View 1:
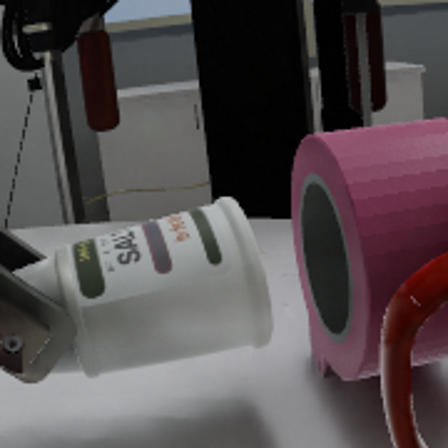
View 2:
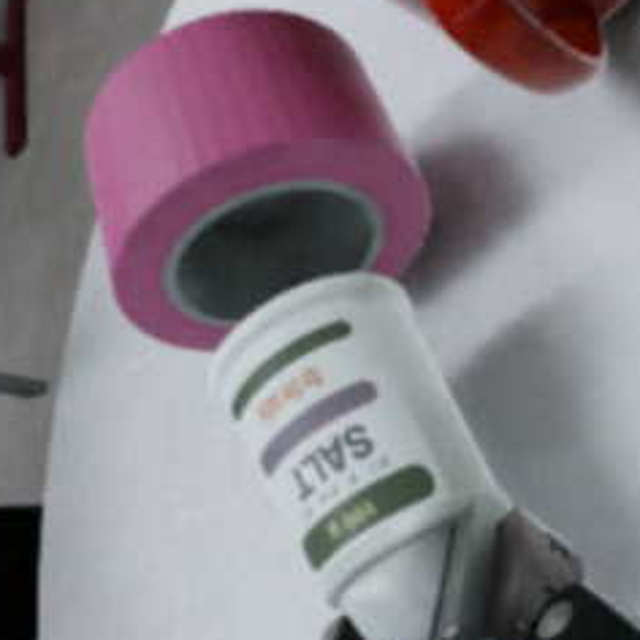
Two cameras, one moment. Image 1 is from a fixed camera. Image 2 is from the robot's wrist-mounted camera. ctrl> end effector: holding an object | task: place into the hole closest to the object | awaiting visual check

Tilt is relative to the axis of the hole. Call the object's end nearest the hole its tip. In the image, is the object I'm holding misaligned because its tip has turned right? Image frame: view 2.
No
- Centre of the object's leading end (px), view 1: (248, 271)
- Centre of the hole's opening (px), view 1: (323, 258)
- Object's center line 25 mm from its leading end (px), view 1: (164, 293)
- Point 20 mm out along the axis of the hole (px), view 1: (257, 269)
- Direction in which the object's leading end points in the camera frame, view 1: [0.95, -0.23, 0.19]
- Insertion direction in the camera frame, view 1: [0.98, -0.14, 0.13]
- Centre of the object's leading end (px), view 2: (308, 342)
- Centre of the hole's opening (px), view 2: (276, 260)
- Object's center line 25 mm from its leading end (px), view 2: (360, 442)
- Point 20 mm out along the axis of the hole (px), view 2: (303, 334)
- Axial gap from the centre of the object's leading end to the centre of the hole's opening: 22.7 mm
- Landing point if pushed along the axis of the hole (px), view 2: (277, 258)
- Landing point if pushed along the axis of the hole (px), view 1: (324, 258)
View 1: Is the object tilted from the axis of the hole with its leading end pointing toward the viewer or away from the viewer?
Away
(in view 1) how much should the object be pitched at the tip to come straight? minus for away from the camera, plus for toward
+2°
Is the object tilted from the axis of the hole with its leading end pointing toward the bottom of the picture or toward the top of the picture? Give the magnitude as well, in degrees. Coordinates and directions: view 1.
6 deg up
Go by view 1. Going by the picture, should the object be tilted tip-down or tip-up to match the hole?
tip-down
